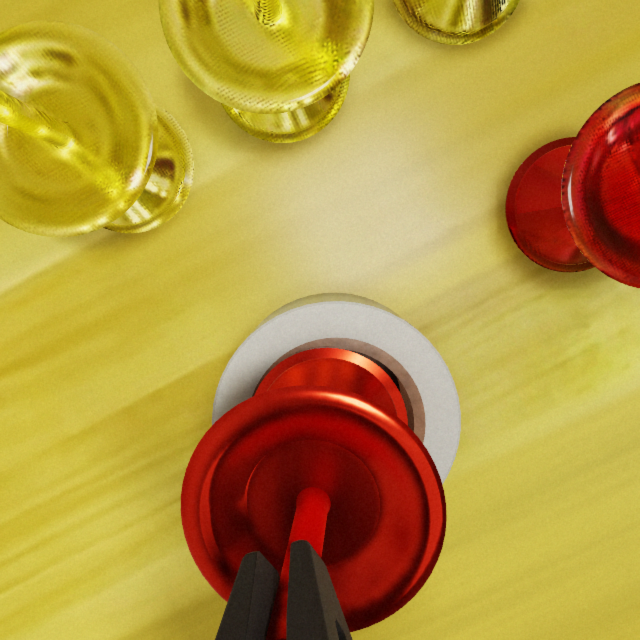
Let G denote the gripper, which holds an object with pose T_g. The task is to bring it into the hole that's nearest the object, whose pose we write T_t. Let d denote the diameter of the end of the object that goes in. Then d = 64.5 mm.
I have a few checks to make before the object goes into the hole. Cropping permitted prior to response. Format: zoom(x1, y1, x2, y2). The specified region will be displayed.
zoom(180, 260, 500, 580)
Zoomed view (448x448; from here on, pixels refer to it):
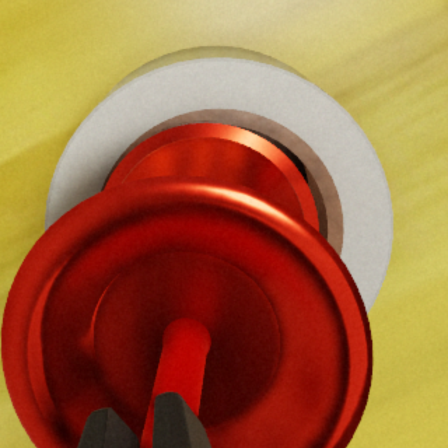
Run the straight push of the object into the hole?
Not yet. Tilt the object's back end 4° to the right, pivoting on its leading end. Shift the object 3.5 mm to the right and 2.7 mm further from the camera. Then slide it straight in.
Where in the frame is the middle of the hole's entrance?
(218, 231)
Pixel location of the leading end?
(207, 229)
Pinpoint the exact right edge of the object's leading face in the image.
(318, 225)
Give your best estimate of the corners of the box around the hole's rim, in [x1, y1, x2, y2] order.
[110, 125, 327, 335]
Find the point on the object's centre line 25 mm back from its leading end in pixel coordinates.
(201, 261)
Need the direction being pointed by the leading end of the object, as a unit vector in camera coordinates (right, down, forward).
[0.08, -0.14, 0.99]
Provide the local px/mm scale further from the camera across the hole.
3.2
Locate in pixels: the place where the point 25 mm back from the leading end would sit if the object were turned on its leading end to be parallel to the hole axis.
(208, 259)
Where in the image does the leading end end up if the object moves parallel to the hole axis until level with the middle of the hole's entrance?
(206, 223)
